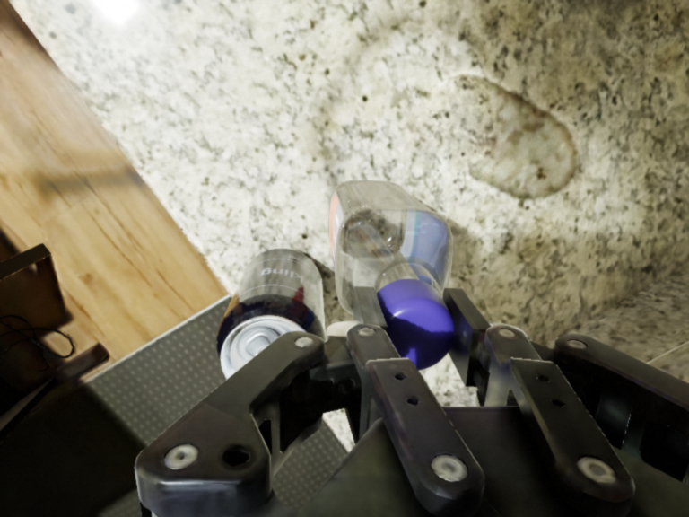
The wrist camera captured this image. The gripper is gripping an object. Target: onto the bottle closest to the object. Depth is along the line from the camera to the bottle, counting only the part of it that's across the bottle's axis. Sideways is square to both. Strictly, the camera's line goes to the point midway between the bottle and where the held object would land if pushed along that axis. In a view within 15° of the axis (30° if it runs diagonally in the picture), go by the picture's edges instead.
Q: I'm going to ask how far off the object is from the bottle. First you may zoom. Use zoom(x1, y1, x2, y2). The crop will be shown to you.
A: zoom(340, 260, 480, 400)
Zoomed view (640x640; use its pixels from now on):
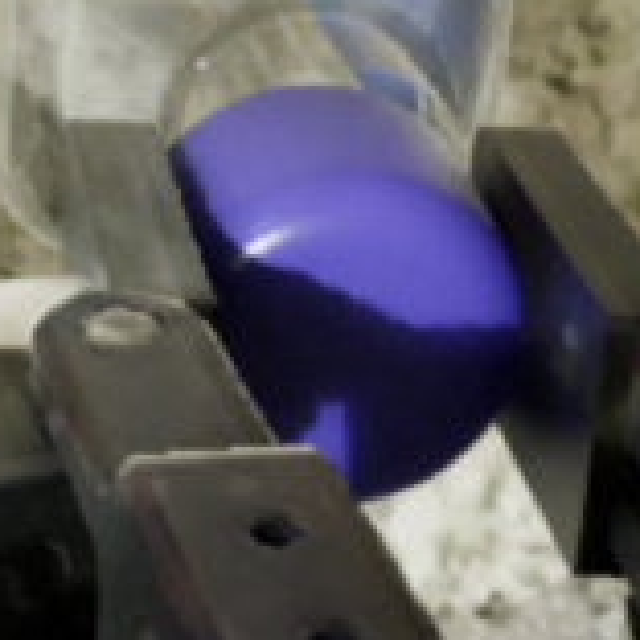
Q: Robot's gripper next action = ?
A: Tilt the object's rear end 3 degrees toward the camera, pivoting on its leading end. Shift the object 5.6 mm right and 3.1 mm away from the camera. Then guide it straight on.
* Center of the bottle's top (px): (340, 191)
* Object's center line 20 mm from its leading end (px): (349, 366)
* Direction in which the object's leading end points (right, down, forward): [-0.07, -0.36, 0.93]
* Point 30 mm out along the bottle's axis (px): (426, 342)
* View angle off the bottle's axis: 27 degrees
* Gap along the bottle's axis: 11.6 mm
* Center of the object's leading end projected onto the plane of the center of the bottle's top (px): (273, 191)
